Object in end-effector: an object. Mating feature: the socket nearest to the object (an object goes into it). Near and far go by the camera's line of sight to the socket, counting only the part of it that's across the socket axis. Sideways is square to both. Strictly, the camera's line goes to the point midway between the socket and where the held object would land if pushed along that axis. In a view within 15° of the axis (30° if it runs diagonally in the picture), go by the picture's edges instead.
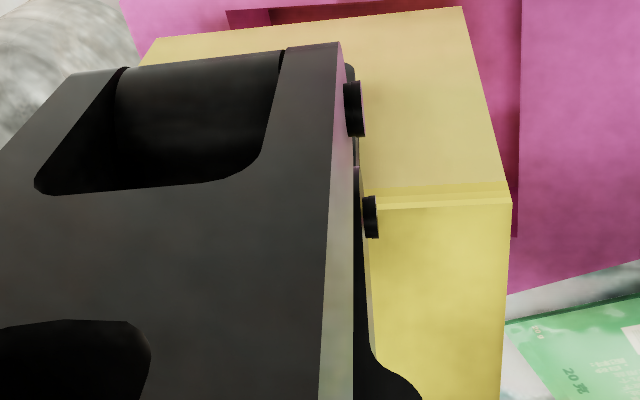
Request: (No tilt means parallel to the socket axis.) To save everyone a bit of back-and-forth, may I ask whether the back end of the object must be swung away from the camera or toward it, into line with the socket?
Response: Away

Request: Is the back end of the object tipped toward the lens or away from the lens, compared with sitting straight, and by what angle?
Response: Toward the lens, 6°

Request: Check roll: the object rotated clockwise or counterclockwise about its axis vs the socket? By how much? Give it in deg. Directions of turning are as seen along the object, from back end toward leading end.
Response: 2° clockwise

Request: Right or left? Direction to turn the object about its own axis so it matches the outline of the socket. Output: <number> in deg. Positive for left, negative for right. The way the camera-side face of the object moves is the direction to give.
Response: 2

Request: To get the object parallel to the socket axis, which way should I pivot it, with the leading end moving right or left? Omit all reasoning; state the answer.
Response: right

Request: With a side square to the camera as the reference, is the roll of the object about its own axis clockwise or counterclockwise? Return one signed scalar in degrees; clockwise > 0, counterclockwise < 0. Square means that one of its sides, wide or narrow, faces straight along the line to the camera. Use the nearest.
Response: -15

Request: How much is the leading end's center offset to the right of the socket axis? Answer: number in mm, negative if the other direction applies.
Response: -10.8

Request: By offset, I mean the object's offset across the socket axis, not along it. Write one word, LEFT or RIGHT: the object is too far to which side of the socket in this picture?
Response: LEFT

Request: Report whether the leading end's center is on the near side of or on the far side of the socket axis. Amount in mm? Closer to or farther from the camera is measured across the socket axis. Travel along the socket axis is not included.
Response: 6.6 mm to the far side

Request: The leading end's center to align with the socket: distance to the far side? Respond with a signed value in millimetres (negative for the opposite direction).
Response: -6.6

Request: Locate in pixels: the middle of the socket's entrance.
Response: [378, 130]

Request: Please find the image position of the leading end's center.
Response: [324, 148]

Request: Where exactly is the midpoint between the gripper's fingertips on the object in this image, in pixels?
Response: [324, 235]

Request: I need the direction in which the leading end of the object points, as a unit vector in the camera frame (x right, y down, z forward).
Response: [0.08, -0.63, 0.78]

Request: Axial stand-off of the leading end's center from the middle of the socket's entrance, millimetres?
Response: 9.0 mm

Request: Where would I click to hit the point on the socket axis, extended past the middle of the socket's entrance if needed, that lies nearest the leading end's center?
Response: [369, 149]

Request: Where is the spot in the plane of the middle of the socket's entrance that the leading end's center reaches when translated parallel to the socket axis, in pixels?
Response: [334, 130]
